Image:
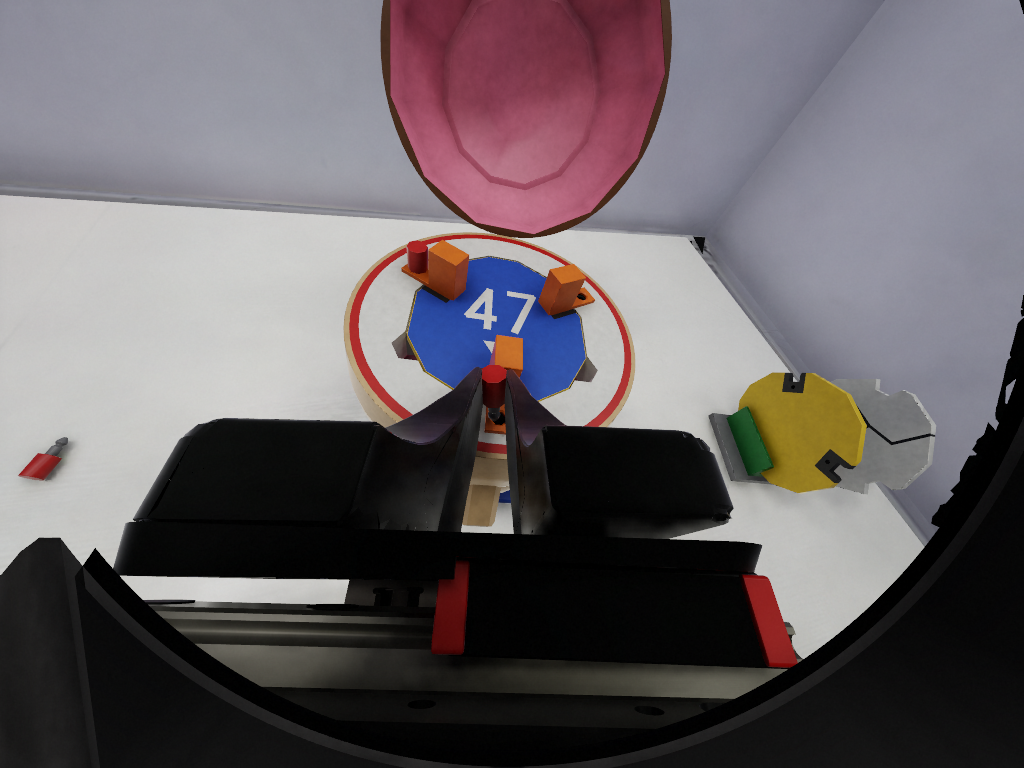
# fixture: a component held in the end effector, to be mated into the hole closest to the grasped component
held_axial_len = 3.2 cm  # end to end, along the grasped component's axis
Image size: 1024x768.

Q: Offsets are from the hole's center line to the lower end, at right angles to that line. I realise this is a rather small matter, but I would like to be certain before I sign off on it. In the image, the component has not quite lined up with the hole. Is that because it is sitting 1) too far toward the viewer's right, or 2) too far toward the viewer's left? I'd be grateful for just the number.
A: 2

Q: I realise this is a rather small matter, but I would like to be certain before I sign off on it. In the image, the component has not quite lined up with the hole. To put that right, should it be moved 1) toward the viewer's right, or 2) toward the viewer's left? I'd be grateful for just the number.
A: 1

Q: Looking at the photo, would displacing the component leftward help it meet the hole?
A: No

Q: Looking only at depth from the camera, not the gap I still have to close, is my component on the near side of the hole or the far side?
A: It's on the near side.

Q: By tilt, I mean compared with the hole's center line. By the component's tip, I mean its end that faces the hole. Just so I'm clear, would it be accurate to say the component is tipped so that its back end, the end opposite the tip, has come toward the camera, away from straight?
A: No

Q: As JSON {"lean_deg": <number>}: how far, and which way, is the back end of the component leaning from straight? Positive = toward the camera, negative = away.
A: {"lean_deg": -10.9}

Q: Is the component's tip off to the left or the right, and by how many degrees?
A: The right, 13.6°

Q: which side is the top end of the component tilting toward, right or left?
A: left
